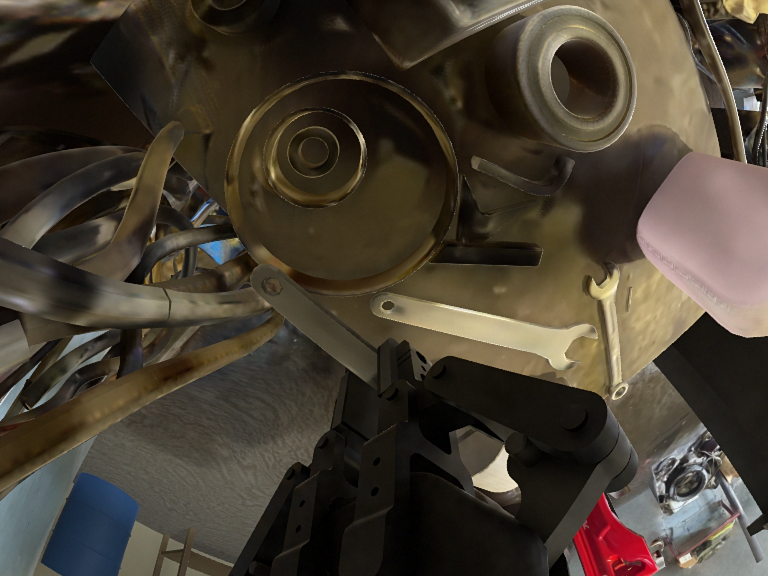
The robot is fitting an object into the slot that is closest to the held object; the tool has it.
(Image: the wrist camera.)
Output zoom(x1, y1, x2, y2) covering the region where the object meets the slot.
zoom(300, 240, 580, 520)
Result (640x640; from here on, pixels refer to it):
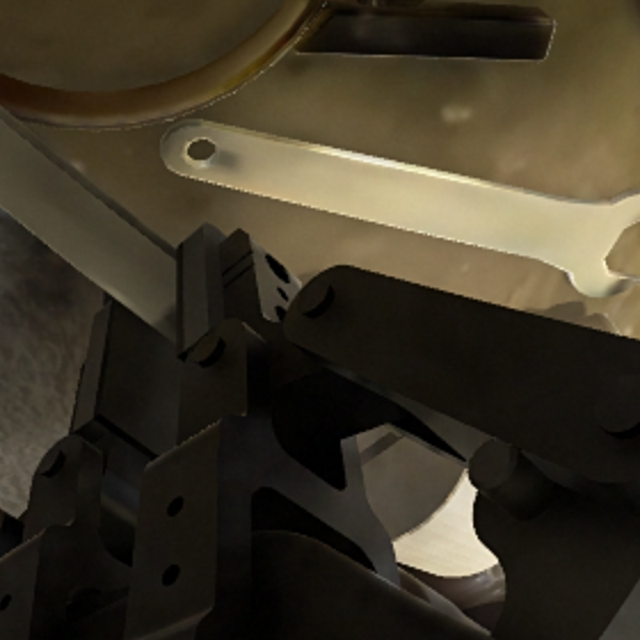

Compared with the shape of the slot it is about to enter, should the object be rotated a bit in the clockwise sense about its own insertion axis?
No

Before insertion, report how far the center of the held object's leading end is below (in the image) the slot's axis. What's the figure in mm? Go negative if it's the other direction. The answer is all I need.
2

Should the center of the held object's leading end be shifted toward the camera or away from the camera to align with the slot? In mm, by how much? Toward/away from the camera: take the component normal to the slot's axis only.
4 mm away

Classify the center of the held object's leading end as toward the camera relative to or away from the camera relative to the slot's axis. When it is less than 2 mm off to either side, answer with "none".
toward

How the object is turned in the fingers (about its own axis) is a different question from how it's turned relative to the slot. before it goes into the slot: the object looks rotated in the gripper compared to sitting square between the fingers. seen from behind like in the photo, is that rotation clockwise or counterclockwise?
clockwise

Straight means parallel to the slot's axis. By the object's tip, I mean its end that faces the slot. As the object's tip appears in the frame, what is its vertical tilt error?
Tip tilted down

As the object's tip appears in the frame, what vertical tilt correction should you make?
Tip tilted up

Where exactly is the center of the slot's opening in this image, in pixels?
(385, 442)

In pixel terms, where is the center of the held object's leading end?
(375, 446)

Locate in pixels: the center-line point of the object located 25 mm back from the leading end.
(311, 400)

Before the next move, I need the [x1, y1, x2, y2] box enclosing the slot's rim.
[341, 403, 432, 478]

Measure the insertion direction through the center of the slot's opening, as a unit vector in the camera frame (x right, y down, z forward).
[0.74, 0.57, 0.37]

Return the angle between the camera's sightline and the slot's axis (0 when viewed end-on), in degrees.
44

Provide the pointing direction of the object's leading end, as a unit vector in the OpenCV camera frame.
[0.69, 0.64, 0.34]

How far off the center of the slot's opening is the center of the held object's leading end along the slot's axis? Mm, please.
7 mm

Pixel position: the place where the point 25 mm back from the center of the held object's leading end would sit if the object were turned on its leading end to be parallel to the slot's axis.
(305, 409)

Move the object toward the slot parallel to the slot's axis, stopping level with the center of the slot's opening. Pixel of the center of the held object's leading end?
(391, 454)
